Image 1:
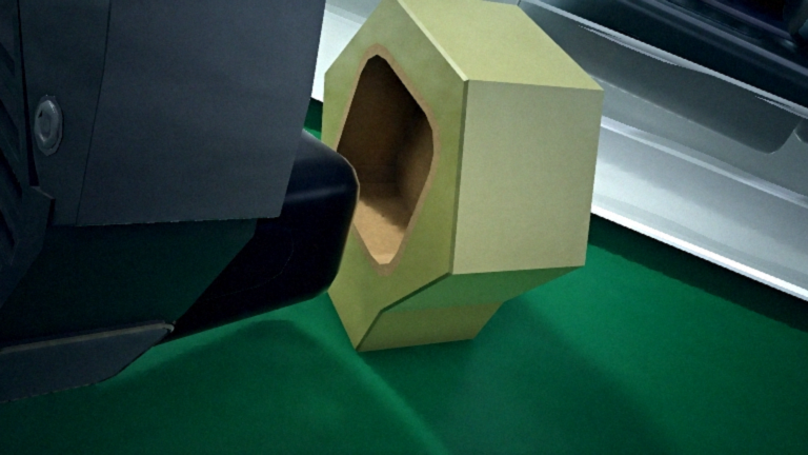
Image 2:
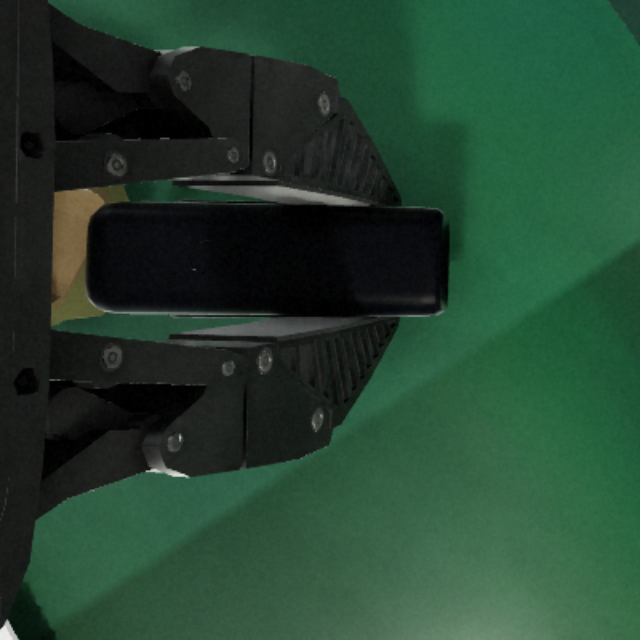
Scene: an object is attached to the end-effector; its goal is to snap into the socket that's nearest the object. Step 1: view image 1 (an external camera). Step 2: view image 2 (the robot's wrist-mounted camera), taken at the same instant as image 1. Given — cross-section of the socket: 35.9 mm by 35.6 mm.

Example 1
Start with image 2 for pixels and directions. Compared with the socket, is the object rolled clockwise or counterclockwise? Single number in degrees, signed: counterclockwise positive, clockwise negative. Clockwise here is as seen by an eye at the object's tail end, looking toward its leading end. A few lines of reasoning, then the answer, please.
Across its leading end, its midline runs from [114, 305] to [119, 210]
Matched to the socket, that would run from [109, 305] to [124, 212]
So it's rolled about 9° counterclockwise
So: 9
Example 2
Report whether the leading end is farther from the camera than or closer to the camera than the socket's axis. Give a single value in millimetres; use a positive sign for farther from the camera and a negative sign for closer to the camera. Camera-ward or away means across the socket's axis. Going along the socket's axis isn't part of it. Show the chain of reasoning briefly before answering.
Image 2: leading end at [116, 258], socket at [44, 241]
Image 1: leading end at [310, 201], socket at [378, 159]
Let g be the gap along the axis, d the offset away from image 2's camera, and s the offset downward in image 2
s ≈ -1.9 mm
In image 2 it looks 16.5 mm out along the axis: 0.82 g + 0.57 d = 16.5
In image 1 it looks 8.8 mm across the axis (down is positive): 0.8 d - 0.6 s = 8.8
Solving: g = 13.5 mm, d = 9.6 mm
So: 9.6
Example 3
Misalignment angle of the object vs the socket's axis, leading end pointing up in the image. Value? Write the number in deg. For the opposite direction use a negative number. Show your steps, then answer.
Leading end at [116, 258]
50 mm back along its center line: [291, 260]
If it were straight, that would be at [283, 312]
The difference has a component of 51.2 px up in the image
At about 3.43 px/mm, that's 51.2 / 3.43 = 14.9 mm
Its tail end leans asin(14.9 / 50) = 17° that way, so its leading end points down in the image
So: -17
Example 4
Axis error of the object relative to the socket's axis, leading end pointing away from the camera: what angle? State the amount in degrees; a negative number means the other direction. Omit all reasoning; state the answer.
5
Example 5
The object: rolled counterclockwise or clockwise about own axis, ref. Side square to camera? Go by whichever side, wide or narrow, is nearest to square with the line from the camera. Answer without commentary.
Clockwise
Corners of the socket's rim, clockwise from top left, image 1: [371, 40], [443, 138], [385, 281], [328, 176]
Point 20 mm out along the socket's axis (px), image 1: [288, 158]
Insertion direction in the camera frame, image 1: [0.87, -0.03, 0.50]
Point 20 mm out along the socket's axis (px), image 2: [116, 265]
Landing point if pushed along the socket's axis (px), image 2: [70, 243]
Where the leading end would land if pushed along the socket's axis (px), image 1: [368, 200]
